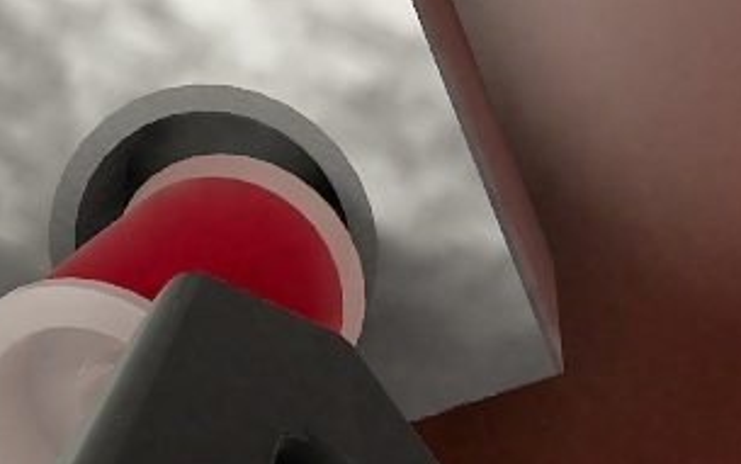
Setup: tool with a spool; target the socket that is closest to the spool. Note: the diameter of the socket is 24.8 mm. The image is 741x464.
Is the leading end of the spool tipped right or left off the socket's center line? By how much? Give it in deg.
11° right
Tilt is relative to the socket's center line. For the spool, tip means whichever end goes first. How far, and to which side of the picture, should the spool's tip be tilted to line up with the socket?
11° to the left
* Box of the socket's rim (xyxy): [74, 111, 350, 382]
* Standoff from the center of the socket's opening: 4.9 mm
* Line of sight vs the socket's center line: 20°
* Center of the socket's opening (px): (211, 249)
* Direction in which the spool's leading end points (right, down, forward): [0.32, -0.28, 0.91]
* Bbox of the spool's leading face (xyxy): [119, 151, 367, 398]
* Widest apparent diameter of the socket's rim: 282 px
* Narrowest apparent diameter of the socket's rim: 265 px
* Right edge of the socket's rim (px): (351, 254)
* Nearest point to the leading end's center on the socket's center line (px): (199, 265)
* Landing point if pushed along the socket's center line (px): (250, 261)
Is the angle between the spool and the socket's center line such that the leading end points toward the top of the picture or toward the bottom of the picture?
Up
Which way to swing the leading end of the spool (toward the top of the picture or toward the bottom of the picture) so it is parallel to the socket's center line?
Down
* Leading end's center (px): (240, 278)
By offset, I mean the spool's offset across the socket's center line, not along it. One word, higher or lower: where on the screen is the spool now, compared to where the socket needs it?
lower
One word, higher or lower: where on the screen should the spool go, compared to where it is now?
higher
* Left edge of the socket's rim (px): (74, 244)
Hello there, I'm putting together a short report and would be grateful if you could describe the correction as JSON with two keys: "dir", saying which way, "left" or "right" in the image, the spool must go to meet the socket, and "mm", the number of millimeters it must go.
{"dir": "left", "mm": 3.5}
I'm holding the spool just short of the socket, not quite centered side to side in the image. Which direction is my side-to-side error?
Rightward.
